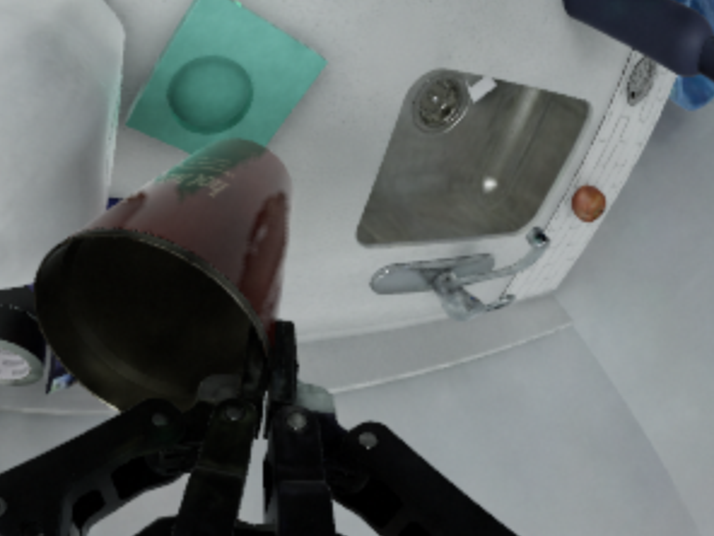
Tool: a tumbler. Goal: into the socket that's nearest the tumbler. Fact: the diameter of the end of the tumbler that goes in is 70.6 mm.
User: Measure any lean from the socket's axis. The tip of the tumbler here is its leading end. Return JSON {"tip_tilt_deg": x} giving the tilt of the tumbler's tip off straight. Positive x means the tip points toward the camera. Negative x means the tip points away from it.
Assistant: {"tip_tilt_deg": -21}

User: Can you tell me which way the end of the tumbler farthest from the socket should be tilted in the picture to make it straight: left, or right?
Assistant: Right

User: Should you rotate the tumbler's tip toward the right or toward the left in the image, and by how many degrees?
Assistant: Toward the left, 19°
